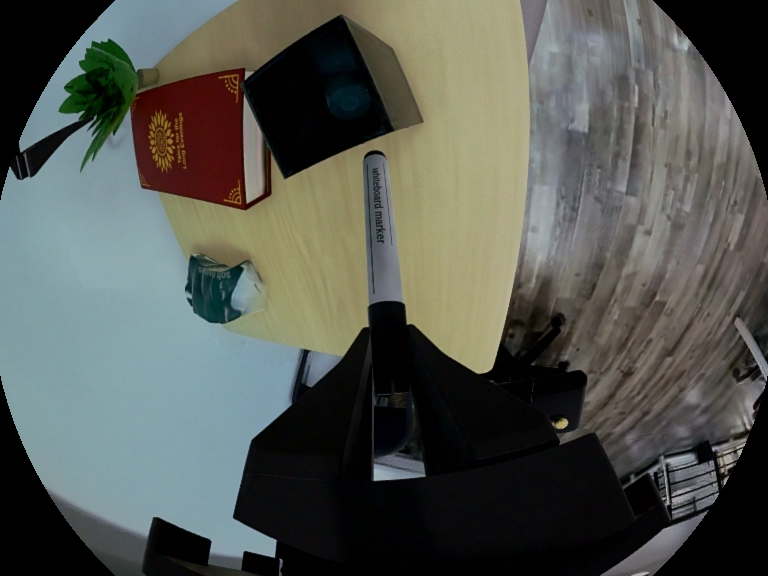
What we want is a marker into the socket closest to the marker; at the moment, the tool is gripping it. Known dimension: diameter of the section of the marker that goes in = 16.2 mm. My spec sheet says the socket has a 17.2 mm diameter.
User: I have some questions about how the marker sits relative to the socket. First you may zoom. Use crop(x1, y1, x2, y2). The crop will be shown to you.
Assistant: crop(270, 30, 500, 260)
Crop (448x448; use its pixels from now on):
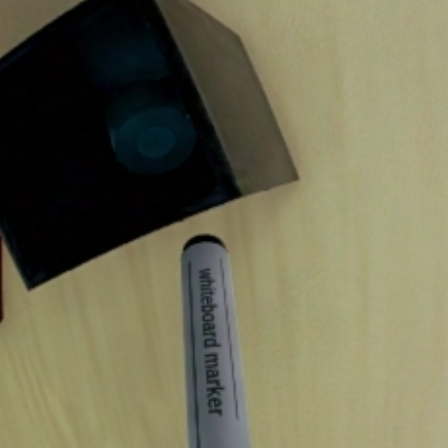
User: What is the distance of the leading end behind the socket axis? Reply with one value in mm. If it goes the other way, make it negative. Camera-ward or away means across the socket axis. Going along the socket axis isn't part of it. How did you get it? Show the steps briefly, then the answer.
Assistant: Leading end at [204, 248], socket at [156, 142]
Gap along the axis ≈ 87.2 mm
Pushed straight in, it lands at [155, 130]
Its miss has a component of 11.0 px toward the viewer
Scale that way ≈ 1.76 px/mm
Offset = 11.0 / 1.76 = 6.2 mm
Final answer: -6.2
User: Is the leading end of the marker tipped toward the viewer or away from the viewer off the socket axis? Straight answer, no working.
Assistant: away
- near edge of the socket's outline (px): [149, 128]
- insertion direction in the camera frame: [-0.27, -0.91, 0.32]
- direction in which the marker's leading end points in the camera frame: [-0.07, -0.91, 0.40]
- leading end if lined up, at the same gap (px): [204, 261]
